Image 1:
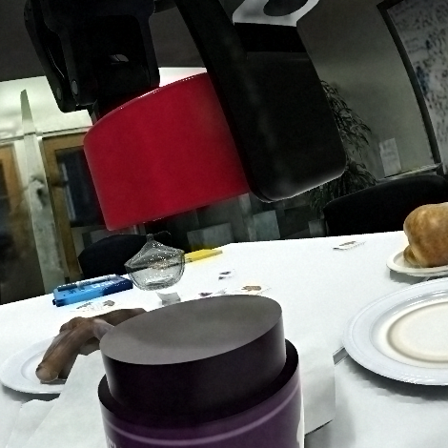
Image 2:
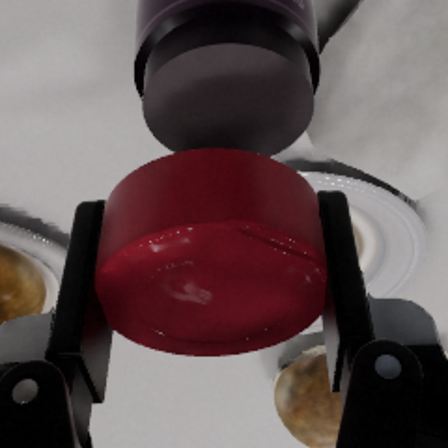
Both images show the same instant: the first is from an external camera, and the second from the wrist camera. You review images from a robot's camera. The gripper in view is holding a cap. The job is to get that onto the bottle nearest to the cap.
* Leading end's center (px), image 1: (214, 199)
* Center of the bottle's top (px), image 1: (189, 323)
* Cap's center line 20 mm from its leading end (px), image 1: (187, 114)
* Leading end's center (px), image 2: (213, 223)
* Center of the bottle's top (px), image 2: (229, 110)
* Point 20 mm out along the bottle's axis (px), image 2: (231, 173)
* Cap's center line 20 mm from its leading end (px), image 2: (214, 299)
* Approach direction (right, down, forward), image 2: [-0.07, -0.73, 0.68]
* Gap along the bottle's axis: 26 mm
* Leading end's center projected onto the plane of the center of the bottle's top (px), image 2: (212, 138)
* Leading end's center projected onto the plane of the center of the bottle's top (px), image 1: (236, 312)
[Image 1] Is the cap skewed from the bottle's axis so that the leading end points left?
No
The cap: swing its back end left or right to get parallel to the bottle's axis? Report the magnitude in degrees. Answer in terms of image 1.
Right, 3°
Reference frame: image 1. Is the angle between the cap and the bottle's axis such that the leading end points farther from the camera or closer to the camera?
Farther
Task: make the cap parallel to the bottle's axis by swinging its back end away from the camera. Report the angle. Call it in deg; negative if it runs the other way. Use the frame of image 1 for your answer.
2
